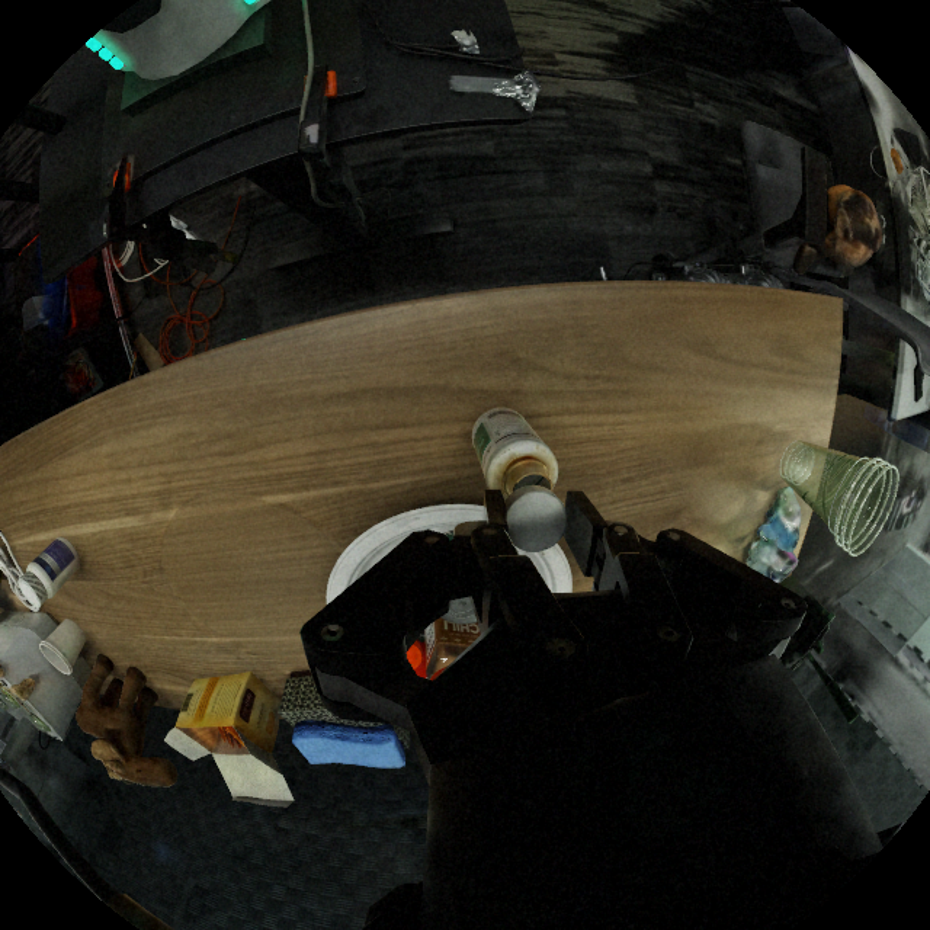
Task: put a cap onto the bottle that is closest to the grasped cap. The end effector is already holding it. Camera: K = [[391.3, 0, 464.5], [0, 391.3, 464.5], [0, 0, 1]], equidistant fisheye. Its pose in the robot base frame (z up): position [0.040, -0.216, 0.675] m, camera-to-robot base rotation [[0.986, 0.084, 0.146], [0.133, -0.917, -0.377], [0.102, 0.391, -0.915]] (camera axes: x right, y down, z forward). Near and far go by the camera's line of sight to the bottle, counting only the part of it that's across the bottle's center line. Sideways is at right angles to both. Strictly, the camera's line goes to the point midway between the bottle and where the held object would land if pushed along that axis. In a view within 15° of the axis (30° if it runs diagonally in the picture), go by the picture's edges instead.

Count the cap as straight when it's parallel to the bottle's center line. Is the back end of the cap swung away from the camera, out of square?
No
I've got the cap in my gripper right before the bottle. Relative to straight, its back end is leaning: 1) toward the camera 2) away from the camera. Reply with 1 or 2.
1
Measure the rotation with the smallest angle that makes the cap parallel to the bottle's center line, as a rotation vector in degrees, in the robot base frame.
[14, 6, 0]
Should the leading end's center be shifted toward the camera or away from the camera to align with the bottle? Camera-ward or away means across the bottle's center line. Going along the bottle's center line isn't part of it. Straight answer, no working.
Away
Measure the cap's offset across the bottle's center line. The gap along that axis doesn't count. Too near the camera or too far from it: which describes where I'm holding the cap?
Too near the camera.
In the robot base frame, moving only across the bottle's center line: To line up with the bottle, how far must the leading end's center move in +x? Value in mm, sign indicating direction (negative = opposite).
9.9
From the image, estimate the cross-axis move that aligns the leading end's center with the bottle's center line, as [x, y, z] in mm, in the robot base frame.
[9.9, -3.7, 0.0]
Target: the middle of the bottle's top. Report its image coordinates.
(532, 492)
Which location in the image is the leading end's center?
(531, 515)
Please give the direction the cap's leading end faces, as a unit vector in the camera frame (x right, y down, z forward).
[-0.03, -0.15, 0.99]
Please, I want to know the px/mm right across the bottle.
1.9
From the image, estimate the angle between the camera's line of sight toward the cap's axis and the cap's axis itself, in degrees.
20 degrees
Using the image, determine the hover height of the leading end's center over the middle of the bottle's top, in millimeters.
31.7 mm
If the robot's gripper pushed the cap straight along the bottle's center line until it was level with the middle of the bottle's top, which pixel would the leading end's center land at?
(515, 484)
